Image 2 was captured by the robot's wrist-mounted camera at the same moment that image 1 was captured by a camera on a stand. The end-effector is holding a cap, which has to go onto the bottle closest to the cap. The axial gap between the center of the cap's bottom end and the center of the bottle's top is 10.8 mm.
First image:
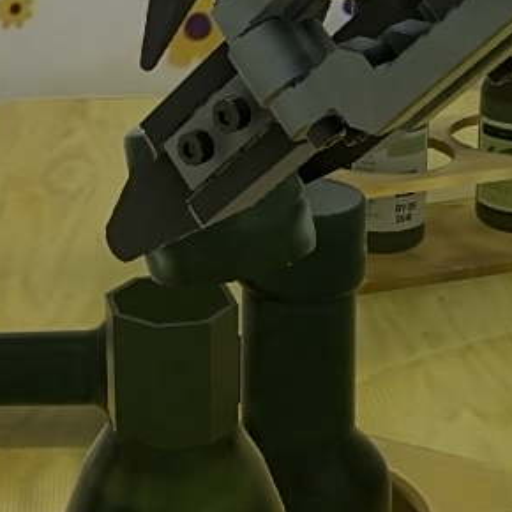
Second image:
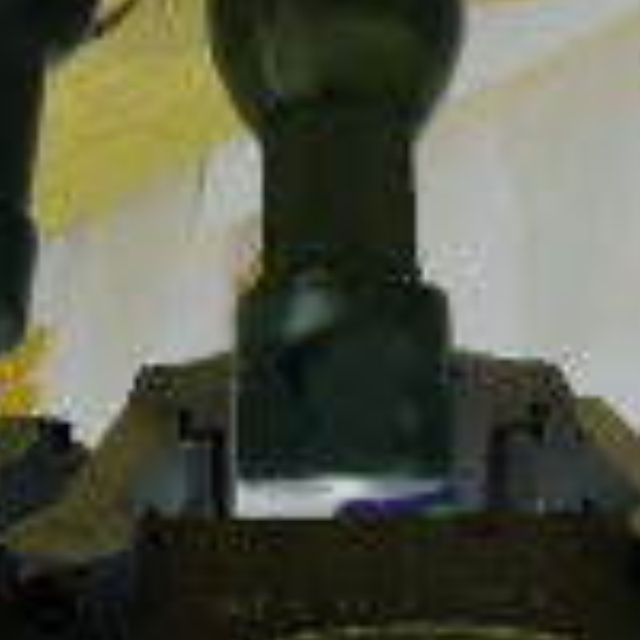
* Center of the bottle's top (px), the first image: [170, 299]
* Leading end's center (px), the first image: [234, 265]
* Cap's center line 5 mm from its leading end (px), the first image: [228, 239]
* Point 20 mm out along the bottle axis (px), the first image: [169, 202]
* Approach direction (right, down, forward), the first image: [0.03, 0.97, 0.25]
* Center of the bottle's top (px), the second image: [343, 282]
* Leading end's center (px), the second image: [342, 294]
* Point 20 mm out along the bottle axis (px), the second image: [345, 395]
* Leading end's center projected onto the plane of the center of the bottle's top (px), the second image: [341, 231]
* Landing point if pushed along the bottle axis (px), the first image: [234, 319]
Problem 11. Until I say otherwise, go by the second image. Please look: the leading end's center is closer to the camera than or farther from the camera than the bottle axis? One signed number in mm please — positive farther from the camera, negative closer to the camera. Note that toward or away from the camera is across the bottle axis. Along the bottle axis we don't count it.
-15.4
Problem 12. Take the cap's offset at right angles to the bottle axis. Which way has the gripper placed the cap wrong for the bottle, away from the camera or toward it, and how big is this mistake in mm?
Toward the camera, 15.4 mm.
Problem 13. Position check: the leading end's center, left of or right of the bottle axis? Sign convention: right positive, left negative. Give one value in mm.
-0.2
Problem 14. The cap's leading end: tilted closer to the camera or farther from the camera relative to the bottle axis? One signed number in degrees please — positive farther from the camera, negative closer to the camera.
-15
